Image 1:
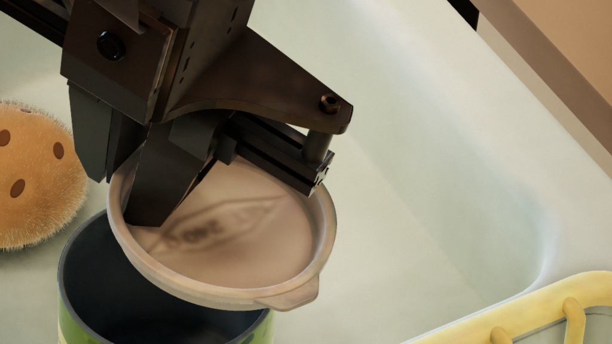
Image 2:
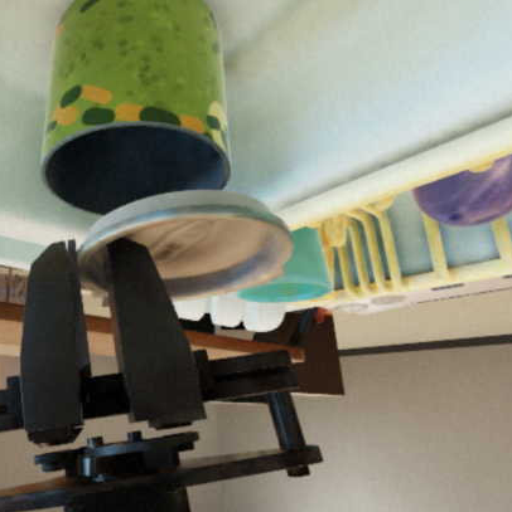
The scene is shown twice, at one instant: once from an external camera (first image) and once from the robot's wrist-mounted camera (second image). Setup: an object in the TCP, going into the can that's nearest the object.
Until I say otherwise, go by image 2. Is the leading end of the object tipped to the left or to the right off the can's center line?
left
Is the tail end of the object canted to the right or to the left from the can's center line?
right
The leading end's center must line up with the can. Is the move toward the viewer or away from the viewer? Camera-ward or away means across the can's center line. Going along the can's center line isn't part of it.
away
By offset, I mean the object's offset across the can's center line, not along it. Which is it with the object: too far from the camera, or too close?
Too close to the camera, 1.1 mm.
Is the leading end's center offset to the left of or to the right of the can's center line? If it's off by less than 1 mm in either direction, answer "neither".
right
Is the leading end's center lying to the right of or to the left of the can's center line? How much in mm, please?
right, 14.0 mm
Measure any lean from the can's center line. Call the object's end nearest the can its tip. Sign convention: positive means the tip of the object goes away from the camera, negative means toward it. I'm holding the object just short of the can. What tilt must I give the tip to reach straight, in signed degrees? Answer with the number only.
-5
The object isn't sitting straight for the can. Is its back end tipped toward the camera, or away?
Toward
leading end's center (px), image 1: (218, 233)
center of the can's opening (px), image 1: (168, 274)
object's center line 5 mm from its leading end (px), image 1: (221, 220)
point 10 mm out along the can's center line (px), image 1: (169, 250)
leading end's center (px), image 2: (177, 241)
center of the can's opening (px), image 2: (134, 180)
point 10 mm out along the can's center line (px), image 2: (133, 207)
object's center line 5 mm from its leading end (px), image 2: (179, 255)
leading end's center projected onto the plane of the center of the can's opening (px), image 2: (175, 177)
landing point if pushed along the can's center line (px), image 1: (214, 287)
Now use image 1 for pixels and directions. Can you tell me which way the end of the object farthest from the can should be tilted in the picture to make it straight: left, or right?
Left
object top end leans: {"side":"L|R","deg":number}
{"side":"R","deg":7}
